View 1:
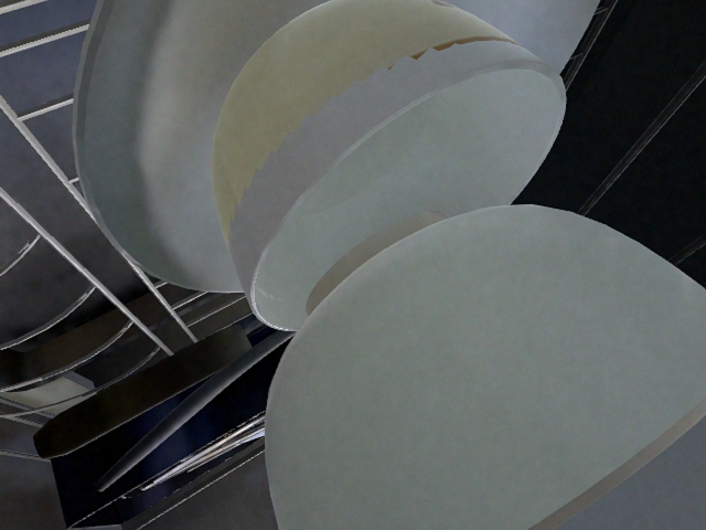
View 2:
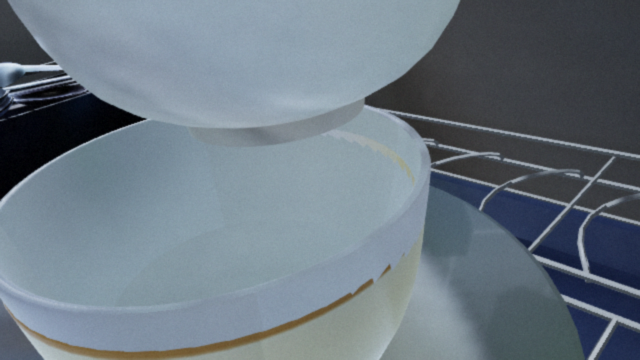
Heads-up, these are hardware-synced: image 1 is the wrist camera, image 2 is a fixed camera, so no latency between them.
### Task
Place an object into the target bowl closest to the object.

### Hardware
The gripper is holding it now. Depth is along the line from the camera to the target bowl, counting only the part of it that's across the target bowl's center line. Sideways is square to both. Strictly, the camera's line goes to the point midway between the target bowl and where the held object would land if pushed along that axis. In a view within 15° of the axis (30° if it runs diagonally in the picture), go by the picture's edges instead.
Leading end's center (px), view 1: (380, 269)
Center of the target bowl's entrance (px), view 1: (413, 222)
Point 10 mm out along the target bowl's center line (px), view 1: (432, 246)
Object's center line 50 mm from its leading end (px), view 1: (488, 425)
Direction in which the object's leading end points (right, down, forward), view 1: [-0.52, -0.77, 0.37]
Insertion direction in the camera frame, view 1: [-0.53, -0.77, 0.37]
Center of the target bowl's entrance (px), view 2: (215, 169)
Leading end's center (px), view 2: (276, 111)
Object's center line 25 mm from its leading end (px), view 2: (260, 19)
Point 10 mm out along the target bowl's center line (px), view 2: (207, 134)
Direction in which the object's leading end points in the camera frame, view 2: [0.12, 0.89, 0.45]
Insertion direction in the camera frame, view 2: [0.13, 0.88, 0.45]
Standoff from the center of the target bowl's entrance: 10.4 mm
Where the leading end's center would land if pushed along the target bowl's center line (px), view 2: (282, 145)
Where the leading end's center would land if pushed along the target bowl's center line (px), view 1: (361, 242)

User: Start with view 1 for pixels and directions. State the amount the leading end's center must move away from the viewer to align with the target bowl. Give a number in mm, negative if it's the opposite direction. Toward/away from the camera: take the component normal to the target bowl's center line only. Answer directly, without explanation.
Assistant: 12.4

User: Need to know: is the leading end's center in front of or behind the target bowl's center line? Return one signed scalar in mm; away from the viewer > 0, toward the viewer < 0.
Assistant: -12.4

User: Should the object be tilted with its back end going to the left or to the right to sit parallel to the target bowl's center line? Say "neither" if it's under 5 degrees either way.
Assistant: neither

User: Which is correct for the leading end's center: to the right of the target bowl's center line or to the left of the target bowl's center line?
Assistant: Left

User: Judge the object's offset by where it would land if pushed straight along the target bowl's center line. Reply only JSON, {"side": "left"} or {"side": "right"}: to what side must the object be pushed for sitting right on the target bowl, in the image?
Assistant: {"side": "right"}
